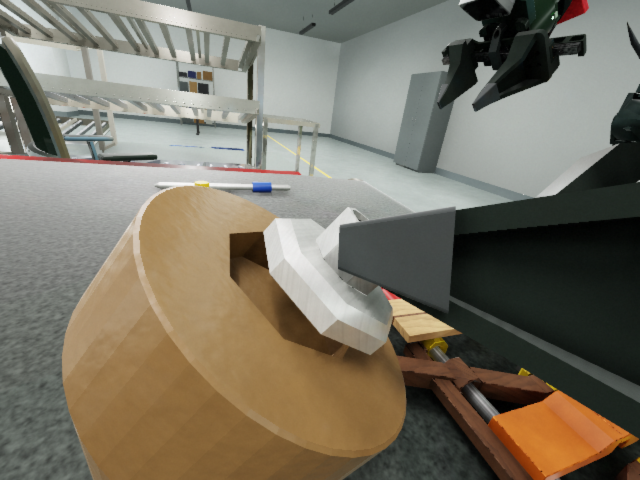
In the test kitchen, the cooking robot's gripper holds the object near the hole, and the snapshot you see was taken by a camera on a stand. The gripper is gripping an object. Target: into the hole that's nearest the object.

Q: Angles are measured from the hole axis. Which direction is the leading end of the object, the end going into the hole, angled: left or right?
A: left
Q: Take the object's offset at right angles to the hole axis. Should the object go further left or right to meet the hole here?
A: left
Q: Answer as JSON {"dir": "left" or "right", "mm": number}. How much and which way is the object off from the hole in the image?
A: {"dir": "right", "mm": 6}
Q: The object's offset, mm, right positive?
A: 6 mm
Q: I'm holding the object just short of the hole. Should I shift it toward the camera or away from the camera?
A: I should shift it away from the camera.
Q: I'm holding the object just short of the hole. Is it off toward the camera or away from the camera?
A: It's off toward the camera.
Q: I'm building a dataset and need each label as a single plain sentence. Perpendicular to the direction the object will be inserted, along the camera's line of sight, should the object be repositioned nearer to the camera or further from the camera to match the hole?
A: It should be repositioned further from the camera.
